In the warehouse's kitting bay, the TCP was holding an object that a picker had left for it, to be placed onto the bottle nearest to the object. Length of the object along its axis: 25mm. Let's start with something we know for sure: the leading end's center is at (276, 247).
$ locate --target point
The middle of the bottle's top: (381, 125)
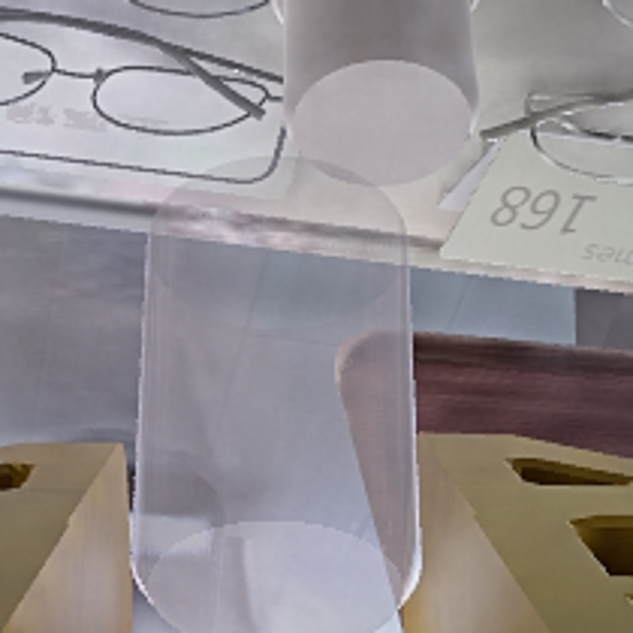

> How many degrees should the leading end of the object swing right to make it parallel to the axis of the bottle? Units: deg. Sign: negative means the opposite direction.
0

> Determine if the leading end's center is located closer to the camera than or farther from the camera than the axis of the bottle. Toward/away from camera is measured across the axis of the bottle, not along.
Farther

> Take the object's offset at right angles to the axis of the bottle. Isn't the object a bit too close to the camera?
No

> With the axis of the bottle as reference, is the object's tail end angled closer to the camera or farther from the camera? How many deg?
Closer, 1 degree

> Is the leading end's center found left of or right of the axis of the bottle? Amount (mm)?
Left, 6.8 mm

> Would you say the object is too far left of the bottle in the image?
Yes

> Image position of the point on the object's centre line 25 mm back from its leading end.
(274, 589)

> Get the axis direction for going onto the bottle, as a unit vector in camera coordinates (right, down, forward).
[0.05, -0.77, 0.64]

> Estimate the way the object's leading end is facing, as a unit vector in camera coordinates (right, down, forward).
[0.05, -0.76, 0.65]

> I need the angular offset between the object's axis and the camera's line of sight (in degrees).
48 degrees

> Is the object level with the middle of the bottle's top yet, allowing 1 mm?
No

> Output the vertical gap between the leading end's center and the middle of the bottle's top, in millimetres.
8.2 mm

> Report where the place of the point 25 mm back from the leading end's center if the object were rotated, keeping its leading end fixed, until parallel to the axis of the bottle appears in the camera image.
(274, 592)

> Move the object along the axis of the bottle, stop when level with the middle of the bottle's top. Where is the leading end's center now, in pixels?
(277, 153)
